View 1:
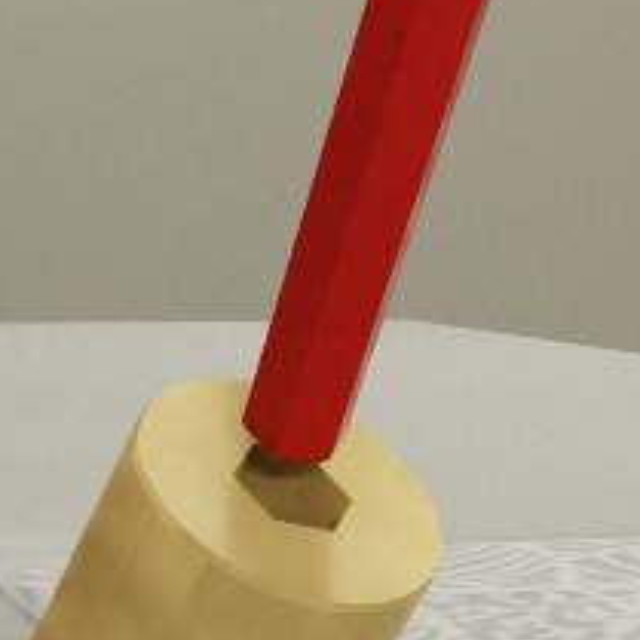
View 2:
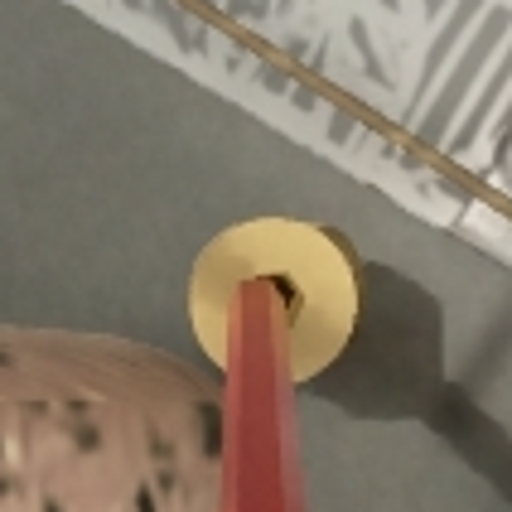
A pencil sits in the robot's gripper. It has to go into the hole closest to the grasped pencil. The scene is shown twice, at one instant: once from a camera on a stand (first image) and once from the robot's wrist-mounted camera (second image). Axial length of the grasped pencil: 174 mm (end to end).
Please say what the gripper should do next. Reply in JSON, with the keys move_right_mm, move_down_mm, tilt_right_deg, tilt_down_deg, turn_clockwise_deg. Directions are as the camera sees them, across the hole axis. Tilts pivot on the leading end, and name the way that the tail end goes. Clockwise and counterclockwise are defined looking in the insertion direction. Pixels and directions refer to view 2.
{"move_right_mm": 2.4, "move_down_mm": 0.3, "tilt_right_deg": 2, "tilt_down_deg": -10, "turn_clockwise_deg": 0}
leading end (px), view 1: (292, 433)
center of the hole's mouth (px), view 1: (293, 487)
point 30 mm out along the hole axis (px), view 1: (484, 131)
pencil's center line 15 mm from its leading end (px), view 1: (346, 260)
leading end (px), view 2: (256, 301)
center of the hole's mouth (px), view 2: (273, 302)
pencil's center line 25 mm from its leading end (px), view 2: (257, 345)
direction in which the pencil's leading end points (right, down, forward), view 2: [0.01, -0.30, 0.95]
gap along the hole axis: 2.7 mm
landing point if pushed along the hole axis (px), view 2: (255, 300)
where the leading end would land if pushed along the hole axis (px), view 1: (276, 463)
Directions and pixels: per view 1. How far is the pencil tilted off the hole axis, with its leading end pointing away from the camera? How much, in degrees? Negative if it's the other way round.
7
